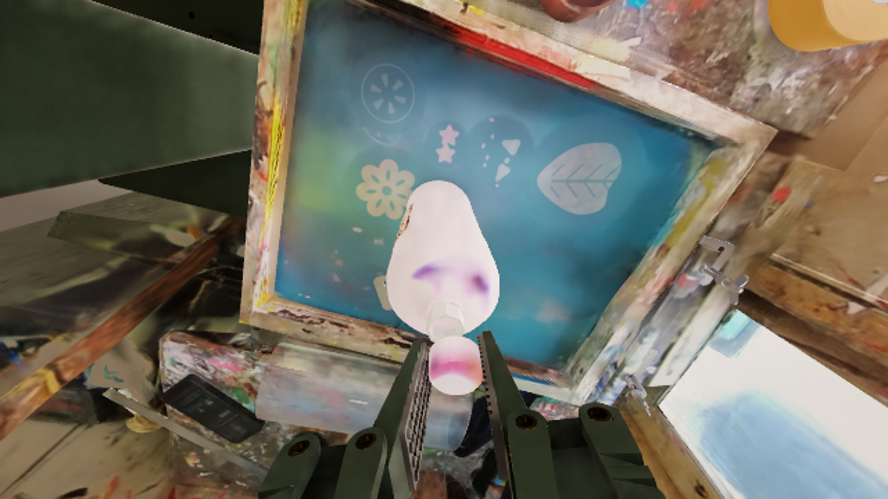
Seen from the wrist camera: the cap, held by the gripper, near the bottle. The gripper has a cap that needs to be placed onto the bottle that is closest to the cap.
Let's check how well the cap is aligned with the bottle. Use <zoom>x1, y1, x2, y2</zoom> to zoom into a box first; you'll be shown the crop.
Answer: <zoom>390, 270, 530, 410</zoom>
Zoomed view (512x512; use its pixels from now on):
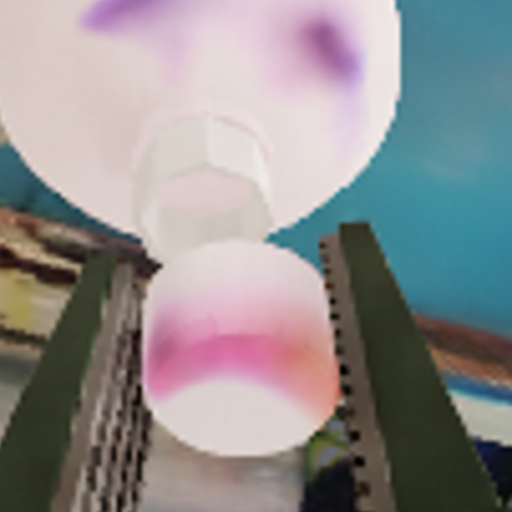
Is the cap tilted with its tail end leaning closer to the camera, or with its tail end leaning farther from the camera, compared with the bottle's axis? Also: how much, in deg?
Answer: 2° farther
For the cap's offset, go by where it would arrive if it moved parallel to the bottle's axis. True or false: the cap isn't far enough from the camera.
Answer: False
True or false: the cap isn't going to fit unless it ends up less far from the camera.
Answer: True
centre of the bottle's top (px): (203, 221)
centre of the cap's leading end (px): (237, 309)
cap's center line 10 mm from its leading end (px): (240, 363)
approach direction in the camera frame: [-0.02, -0.41, 0.91]
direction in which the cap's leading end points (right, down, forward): [-0.01, -0.44, 0.90]
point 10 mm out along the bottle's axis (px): (204, 264)
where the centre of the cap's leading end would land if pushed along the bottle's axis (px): (232, 243)
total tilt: 2°
